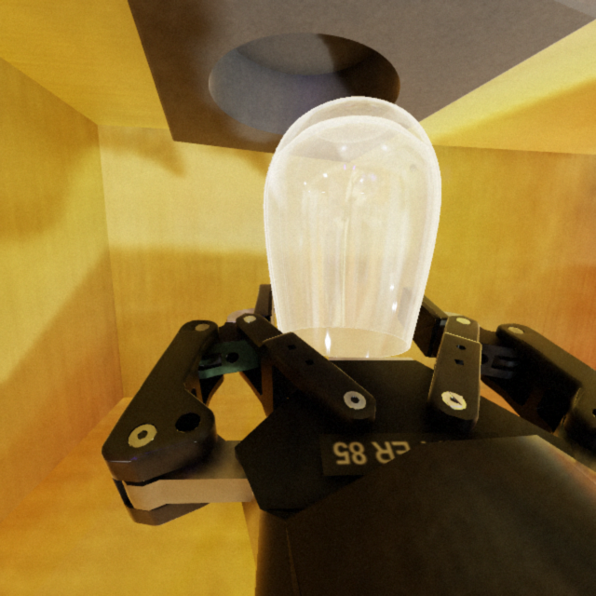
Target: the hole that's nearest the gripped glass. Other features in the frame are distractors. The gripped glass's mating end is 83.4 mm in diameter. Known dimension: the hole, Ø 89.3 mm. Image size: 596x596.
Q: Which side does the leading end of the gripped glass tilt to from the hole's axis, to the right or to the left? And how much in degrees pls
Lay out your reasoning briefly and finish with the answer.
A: Leading end at (350, 123)
50 mm back along its center line: (346, 227)
If it were straight, that would be at (345, 228)
The difference has a component of 0.6 px to the right
At about 1.97 px/mm, that's 0.6 / 1.97 = 0.3 mm
Its rear end leans asin(0.3 / 50) = 0° that way
So: 0°
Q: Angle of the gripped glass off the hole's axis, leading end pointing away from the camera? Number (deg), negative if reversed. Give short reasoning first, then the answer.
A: If it were straight, the gripped glass would be seen about 68° from end-on
It's seen about 64° from end-on
Its rear end leans 68 - 64 = 4° nearer to the camera, so its leading end points further from the camera
So: 4
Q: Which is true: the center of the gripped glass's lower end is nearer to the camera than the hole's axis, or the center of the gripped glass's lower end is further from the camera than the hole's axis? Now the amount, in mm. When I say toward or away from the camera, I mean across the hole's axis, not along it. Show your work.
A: Leading end at (350, 123), hole at (303, 101)
Gap along the axis ≈ 10.8 mm
Pushed straight in, it lands at (351, 98)
Its miss has a component of 1.2 px nearer to the camera
Scale that way ≈ 1.06 px/mm
Offset = 1.2 / 1.06 = 1.1 mm
So: nearer, 1.1 mm
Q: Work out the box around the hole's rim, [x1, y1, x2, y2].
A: [208, 32, 399, 136]
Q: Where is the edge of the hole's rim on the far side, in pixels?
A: (308, 136)
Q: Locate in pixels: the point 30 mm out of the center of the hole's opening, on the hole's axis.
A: (302, 166)
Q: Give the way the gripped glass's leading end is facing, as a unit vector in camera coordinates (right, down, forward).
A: [0.02, -1.00, -0.09]
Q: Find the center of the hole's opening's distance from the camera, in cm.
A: 16.9 cm
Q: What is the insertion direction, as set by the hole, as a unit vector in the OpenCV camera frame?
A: [0.02, -0.98, -0.18]
